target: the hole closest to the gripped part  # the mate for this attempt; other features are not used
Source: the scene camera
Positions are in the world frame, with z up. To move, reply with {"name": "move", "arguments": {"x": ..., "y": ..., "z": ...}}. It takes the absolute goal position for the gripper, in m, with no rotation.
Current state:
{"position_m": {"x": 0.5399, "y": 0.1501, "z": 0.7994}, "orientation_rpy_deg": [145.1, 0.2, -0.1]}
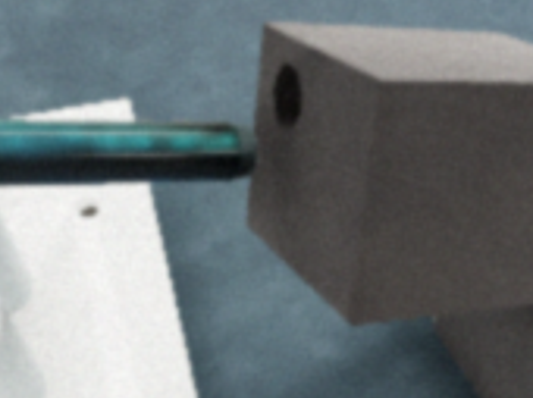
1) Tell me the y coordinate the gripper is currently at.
0.1501

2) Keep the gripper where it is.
{"name": "move", "arguments": {"x": 0.5399, "y": 0.1501, "z": 0.7994}}
